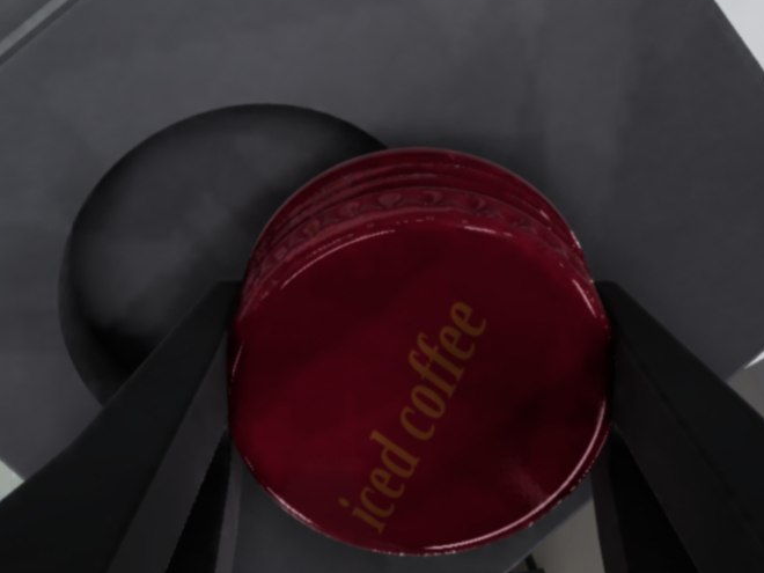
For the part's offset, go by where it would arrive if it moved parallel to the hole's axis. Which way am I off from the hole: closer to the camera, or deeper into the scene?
Deeper into the scene.
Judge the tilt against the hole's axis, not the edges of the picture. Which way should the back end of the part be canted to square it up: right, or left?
It should be canted right.
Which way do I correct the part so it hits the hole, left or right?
left
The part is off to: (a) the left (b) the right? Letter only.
b
